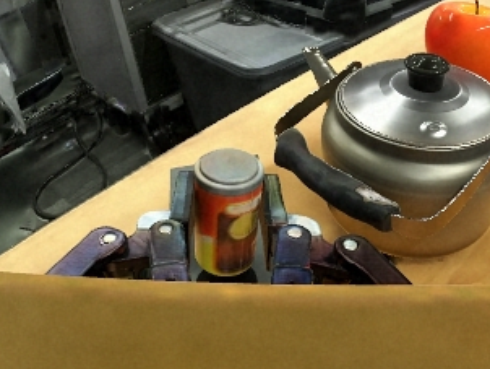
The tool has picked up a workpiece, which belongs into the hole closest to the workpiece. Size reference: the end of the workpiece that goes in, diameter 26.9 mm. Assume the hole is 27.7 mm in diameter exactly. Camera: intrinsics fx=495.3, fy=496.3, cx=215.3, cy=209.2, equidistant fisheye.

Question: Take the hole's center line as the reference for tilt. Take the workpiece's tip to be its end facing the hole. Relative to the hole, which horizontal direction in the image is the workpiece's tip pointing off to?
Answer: Left

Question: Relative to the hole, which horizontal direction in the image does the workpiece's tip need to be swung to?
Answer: Right

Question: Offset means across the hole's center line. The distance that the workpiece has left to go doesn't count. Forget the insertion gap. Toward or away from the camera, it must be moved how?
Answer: Toward the camera

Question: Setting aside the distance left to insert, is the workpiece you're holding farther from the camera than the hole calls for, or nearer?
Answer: Farther

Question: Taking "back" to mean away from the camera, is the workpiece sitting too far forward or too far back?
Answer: too far back

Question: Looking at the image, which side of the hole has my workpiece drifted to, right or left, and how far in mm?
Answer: Right, 2 mm
